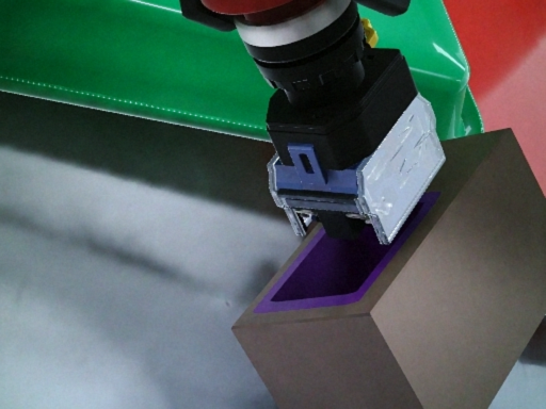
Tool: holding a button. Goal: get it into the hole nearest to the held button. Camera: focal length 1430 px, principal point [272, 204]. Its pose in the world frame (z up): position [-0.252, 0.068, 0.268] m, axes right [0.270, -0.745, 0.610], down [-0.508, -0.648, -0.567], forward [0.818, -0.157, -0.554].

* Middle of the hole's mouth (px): [348, 251]
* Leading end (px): [371, 197]
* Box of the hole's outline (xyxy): [267, 200, 428, 303]
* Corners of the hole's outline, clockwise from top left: [340, 214], [428, 200], [357, 293], [267, 303]
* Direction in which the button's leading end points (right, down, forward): [0.35, 0.75, 0.55]
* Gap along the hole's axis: 9.3 mm
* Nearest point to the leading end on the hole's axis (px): [331, 222]
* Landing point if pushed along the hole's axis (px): [387, 227]

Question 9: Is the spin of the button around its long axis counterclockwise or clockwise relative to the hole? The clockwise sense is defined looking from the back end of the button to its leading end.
Clockwise

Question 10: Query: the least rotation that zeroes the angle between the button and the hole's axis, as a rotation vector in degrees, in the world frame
[-10, 3, -9]

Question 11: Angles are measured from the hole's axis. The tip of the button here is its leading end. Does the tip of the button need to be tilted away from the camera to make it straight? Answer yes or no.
no

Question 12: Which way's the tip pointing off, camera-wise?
Away from the camera.

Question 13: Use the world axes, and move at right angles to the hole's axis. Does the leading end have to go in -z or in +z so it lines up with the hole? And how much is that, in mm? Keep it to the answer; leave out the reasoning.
9.3 mm -z

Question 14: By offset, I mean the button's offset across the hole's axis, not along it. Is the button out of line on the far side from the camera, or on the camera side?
On the far side from the camera, 1.5 mm.

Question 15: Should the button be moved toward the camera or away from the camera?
toward the camera

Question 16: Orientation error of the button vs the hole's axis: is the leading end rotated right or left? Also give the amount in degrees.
5 deg left

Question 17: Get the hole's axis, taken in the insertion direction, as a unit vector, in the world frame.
[0.00, -0.93, -0.37]

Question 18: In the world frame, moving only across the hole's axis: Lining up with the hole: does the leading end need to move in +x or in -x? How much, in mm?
6.6 mm -x
